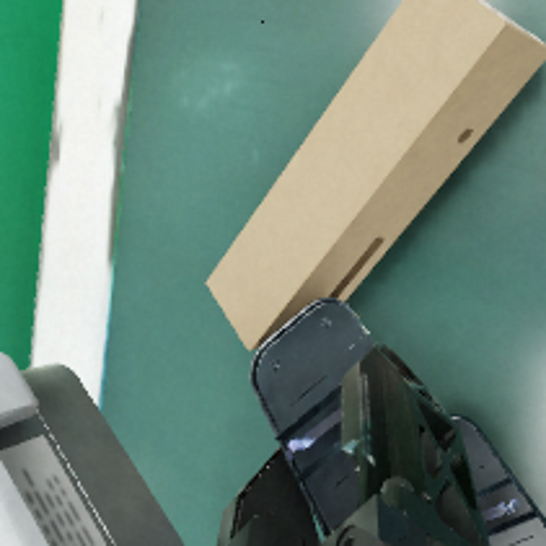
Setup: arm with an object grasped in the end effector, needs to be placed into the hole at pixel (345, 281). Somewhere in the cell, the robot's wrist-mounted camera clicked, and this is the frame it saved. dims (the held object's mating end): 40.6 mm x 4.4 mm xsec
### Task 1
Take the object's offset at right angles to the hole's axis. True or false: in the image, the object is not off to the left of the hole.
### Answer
False
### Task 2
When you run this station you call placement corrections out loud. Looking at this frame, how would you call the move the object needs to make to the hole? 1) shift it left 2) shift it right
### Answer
2
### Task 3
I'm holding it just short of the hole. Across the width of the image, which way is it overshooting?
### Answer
To the left.
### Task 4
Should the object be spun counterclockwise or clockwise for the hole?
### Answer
Counterclockwise
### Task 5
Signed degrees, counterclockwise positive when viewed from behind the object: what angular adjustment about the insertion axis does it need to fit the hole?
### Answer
+24
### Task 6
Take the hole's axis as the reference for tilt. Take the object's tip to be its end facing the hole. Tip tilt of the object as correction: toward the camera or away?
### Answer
As correction, the tip should be tilted 10° toward the camera.
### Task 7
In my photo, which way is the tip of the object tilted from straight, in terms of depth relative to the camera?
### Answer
Away from the camera
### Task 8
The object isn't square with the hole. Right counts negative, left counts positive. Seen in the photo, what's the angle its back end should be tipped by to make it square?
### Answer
-3°
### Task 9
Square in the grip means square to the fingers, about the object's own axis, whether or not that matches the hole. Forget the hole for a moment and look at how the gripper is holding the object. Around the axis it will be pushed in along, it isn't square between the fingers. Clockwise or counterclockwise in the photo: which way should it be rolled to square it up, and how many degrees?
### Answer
counterclockwise, 15 degrees
